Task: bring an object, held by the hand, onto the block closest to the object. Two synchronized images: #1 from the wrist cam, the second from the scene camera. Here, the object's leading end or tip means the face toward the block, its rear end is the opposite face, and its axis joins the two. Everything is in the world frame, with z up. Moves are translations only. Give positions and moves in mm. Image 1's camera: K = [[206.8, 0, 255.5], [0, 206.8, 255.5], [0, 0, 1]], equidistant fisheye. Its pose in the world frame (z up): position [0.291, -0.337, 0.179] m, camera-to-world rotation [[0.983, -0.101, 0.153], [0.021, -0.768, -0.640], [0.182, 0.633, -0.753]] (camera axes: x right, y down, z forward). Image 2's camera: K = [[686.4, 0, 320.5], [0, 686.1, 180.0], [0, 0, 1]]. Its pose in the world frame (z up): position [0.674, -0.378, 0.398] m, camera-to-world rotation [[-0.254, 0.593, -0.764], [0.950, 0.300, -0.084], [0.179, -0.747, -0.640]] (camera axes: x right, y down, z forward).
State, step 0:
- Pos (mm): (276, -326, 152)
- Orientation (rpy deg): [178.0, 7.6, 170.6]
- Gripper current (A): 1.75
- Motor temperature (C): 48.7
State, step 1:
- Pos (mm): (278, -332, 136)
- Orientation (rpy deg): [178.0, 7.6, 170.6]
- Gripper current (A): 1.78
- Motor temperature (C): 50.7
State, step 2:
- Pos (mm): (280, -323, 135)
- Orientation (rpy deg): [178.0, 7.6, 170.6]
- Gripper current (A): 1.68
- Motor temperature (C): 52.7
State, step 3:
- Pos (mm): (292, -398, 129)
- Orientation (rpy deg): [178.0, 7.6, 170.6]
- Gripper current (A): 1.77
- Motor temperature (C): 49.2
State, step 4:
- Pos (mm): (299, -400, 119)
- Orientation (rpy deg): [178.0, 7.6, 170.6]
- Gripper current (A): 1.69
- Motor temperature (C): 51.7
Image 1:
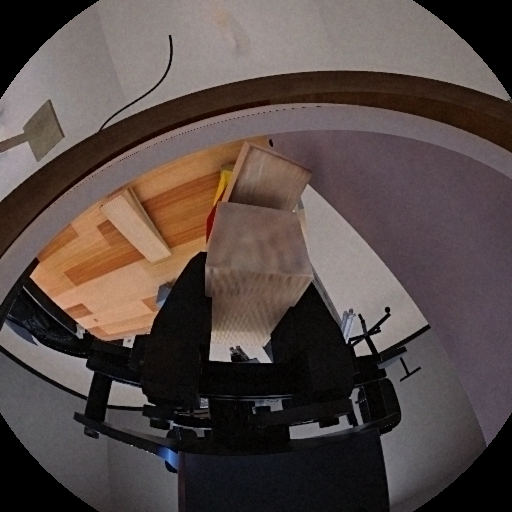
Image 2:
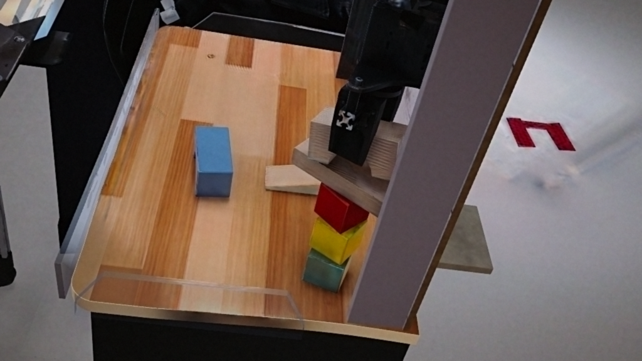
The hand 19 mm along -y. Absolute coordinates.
(299, -419, 119)
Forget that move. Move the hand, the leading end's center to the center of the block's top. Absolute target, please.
(298, -398, 112)
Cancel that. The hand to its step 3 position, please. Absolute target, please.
(292, -398, 129)
